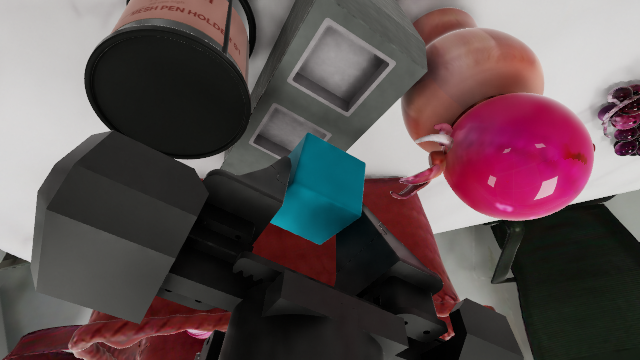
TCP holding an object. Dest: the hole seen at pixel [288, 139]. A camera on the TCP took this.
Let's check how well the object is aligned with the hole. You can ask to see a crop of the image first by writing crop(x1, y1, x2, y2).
crop(190, 0, 490, 300)
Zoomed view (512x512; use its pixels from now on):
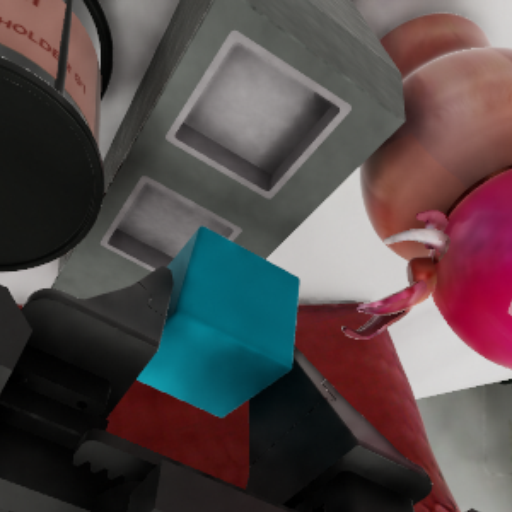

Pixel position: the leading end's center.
(221, 283)

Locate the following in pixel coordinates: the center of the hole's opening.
(167, 237)

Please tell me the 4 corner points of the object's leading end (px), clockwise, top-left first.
(203, 219), (301, 277), (236, 335), (148, 288)

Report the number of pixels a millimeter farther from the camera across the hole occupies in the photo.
1.7

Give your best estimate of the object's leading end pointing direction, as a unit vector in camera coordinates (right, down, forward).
[0.18, -0.73, 0.66]

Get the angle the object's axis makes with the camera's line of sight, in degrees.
46°

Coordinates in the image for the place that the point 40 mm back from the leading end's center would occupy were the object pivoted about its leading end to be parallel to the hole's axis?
(199, 370)

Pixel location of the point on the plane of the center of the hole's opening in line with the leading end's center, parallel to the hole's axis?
(238, 218)

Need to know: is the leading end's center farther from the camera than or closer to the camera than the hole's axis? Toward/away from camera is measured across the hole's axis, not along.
Closer

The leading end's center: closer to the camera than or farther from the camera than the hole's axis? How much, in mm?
Closer, 22.4 mm

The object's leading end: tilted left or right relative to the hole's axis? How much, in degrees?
0°

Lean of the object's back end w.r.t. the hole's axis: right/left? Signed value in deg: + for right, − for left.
0

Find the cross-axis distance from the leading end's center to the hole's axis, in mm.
34.4 mm
